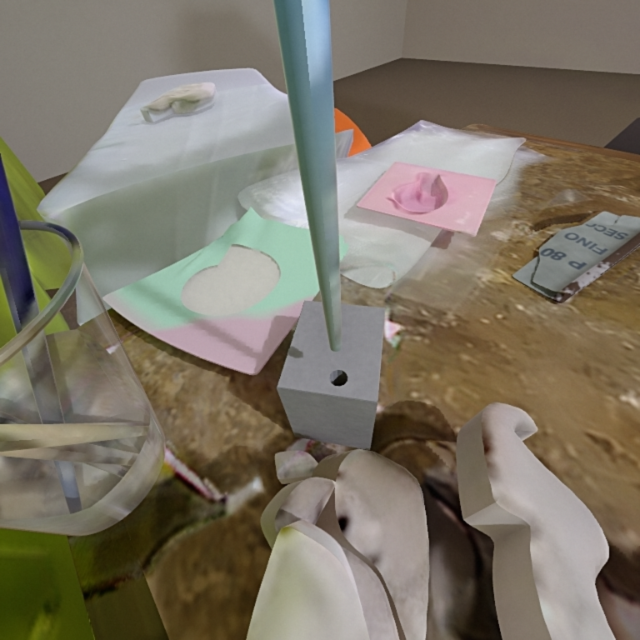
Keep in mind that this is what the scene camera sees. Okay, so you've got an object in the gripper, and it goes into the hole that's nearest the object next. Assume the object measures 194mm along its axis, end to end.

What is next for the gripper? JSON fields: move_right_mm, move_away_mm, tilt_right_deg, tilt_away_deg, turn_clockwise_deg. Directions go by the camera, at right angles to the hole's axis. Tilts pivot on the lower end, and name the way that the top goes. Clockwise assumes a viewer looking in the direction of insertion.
{"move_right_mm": 0.3, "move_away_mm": -0.5, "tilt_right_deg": 1, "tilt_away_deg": -1, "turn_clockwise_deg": 0}
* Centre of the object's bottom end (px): (335,346)
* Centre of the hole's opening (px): (338,377)
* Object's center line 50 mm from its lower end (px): (320,168)
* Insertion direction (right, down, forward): [0.07, 0.65, 0.75]
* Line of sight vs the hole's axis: 30°
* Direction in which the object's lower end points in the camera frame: [0.09, 0.66, 0.75]
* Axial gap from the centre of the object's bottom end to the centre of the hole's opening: 16.9 mm
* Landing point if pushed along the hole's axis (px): (337,376)
